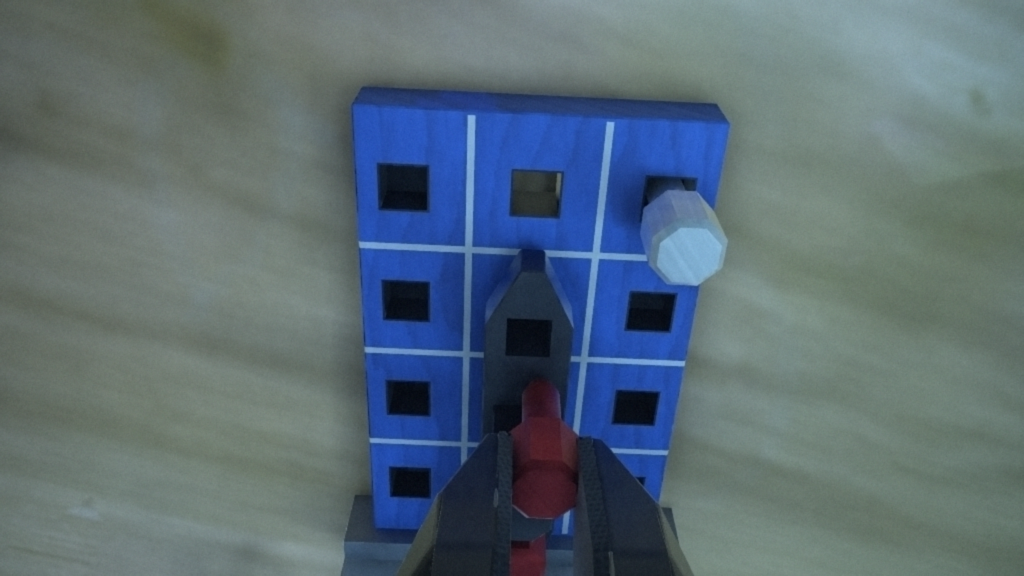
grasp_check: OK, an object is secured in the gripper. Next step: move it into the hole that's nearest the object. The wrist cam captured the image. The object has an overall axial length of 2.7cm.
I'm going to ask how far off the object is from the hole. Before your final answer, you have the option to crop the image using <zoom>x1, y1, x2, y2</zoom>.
<zoom>360, 256, 680, 576</zoom>
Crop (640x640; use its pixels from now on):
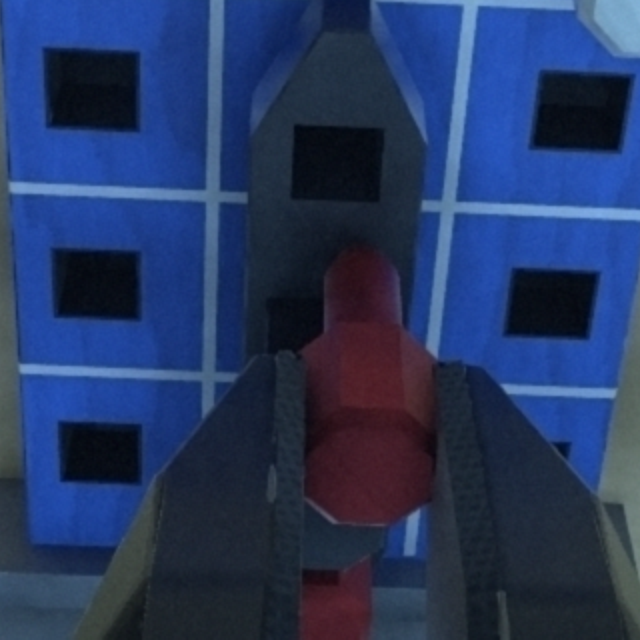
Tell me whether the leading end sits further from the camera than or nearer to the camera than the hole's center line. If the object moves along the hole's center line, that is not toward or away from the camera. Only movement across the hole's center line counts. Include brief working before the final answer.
Leading end at (360, 262), hole at (337, 164)
Gap along the axis ≈ 1.5 mm
Pushed straight in, it lands at (360, 252)
Its miss has a component of 88.5 px further from the camera
Scale that way ≈ 9.48 px/mm
Offset = 88.5 / 9.48 = 9.3 mm
Answer: Further
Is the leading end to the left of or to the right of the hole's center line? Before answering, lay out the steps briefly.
Leading end at (360, 262), hole at (337, 164)
Gap along the axis ≈ 1.5 mm
Pushed straight in, it lands at (360, 252)
Its miss has a component of 21.3 px to the right
Scale that way ≈ 11.63 px/mm
Offset = 21.3 / 11.63 = 1.8 mm
Answer: Right
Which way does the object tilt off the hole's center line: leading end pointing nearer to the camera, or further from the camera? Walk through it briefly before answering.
If it were straight, the object would be seen about 38° from end-on
It's seen about 35° from end-on
Its tail end leans 38 - 35 = 3° nearer to the camera, so its leading end points further from the camera
Answer: Further
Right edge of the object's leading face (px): (390, 262)
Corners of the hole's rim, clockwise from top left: (293, 123), (385, 127), (379, 203), (289, 199)
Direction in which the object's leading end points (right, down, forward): [0.01, -0.46, 0.89]
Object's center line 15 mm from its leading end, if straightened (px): (364, 380)
